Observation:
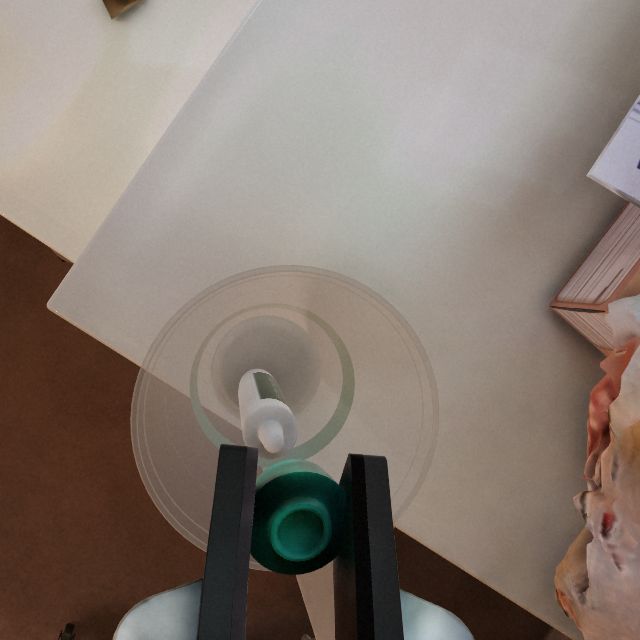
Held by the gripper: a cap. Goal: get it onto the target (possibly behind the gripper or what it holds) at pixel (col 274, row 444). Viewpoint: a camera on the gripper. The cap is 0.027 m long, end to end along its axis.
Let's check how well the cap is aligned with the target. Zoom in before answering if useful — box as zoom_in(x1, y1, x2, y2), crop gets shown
zoom_in(180, 390, 420, 630)
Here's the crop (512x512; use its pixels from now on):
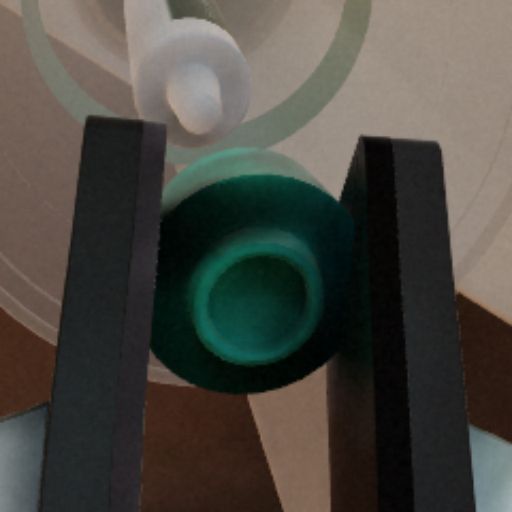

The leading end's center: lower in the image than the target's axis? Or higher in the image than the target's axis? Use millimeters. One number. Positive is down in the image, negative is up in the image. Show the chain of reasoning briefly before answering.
Leading end at [237, 234], target at [200, 115]
Gap along the axis ≈ 62.4 mm
Pushed straight on, it lands at [192, 89]
Its miss has a component of 26.7 px up in the image
Scale that way ≈ 7.04 px/mm
Offset = 26.7 / 7.04 = 3.8 mm
So: -3.8

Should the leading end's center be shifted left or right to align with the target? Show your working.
Leading end at [237, 234], target at [200, 115]
Gap along the axis ≈ 62.4 mm
Pushed straight on, it lands at [192, 89]
Its miss has a component of 8.3 px left
Scale that way ≈ 7.14 px/mm
Offset = 8.3 / 7.14 = 1.2 mm
So: right

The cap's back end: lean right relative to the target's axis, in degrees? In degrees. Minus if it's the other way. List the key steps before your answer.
Leading end at [237, 234]
20 mm back along its center line: [252, 283]
If it were straight, that would be at [261, 312]
The difference has a component of 8.7 px left
At about 11.94 px/mm, that's 8.7 / 11.94 = 0.7 mm
Its back end leans asin(0.7 / 20) = 2° that way, so its leading end points right
So: -2

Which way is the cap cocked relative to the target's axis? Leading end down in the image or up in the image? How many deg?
down, 7°

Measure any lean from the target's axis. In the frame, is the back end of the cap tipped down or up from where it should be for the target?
up
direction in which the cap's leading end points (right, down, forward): [-0.11, 0.06, 0.99]
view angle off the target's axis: 15°
